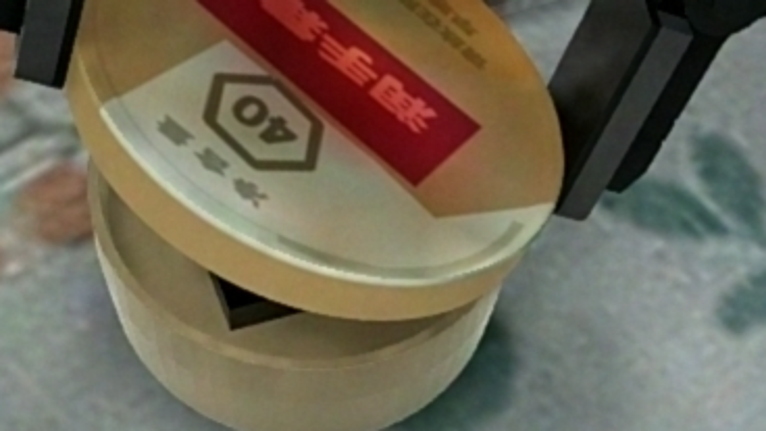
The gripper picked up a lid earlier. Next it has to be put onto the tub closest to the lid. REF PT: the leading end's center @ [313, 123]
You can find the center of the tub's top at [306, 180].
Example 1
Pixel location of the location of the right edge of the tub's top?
[522, 192]
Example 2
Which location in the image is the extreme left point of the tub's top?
[84, 167]
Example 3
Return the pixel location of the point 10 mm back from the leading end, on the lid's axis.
[334, 74]
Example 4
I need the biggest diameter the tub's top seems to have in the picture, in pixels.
429 px
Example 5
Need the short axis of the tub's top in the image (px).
354 px
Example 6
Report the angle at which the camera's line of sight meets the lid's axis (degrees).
49.6°
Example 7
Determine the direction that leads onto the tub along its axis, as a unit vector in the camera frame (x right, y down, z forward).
[-0.12, 0.36, 0.93]
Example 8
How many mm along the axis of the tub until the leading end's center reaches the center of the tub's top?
13.2 mm
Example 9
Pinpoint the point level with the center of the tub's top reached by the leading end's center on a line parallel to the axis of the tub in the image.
[311, 177]
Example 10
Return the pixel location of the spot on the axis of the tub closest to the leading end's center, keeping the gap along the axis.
[308, 126]
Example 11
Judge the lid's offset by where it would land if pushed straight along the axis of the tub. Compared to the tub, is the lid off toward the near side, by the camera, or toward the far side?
Toward the far side, 0.6 mm.
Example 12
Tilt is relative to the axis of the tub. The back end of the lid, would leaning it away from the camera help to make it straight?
No
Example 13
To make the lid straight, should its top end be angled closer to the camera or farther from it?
It should be angled closer to the camera.
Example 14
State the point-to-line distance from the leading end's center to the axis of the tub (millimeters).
1.0 mm
